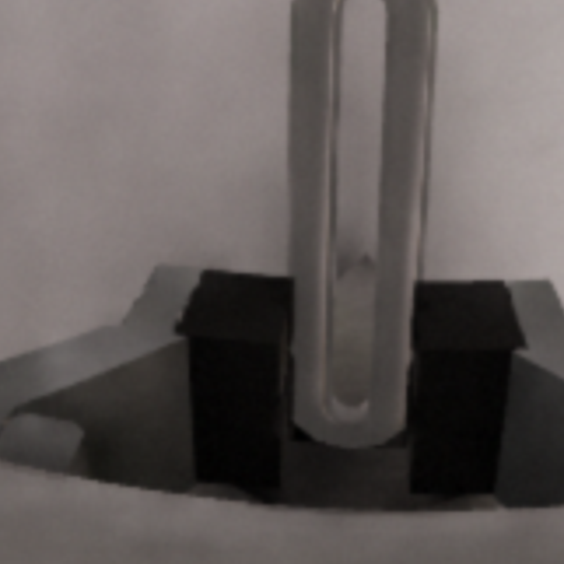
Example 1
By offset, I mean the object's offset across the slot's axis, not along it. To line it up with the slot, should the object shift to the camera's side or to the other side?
the other side
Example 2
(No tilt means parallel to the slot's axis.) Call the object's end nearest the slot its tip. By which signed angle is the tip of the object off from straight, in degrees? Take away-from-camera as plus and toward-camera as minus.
+6°
